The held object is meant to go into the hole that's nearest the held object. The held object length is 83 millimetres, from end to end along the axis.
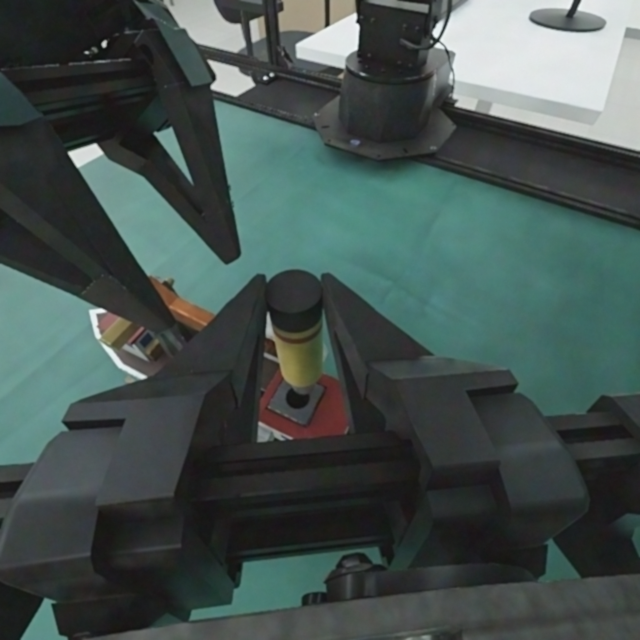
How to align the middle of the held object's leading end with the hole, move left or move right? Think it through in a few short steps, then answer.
Leading end at [304, 385], hole at [297, 397]
Gap along the axis ≈ 11.8 mm
Pushed straight in, it lands at [305, 392]
Its miss has a component of 7.9 px right
Scale that way ≈ 1.65 px/mm
Offset = 7.9 / 1.65 = 4.8 mm
So: left
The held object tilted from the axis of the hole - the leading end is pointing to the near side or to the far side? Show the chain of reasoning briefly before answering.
If it were straight, the held object would be seen about 24° from end-on
It's seen about 25° from end-on
Its top leans 25 - 24 = 1° to the far side, so its leading end points to the near side
So: near side
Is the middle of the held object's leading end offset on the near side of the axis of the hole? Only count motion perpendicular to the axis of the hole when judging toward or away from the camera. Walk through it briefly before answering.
Leading end at [304, 385], hole at [297, 397]
Gap along the axis ≈ 11.8 mm
Pushed straight in, it lands at [305, 392]
Its miss has a component of 3.3 px to the far side
Scale that way ≈ 1.57 px/mm
Offset = 3.3 / 1.57 = 2.1 mm
So: no
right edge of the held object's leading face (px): [315, 383]
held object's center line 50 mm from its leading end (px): [298, 337]
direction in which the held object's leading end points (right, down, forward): [0.01, 0.59, 0.81]
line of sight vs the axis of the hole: 22°
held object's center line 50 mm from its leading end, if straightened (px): [299, 340]
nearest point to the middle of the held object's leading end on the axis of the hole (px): [296, 389]
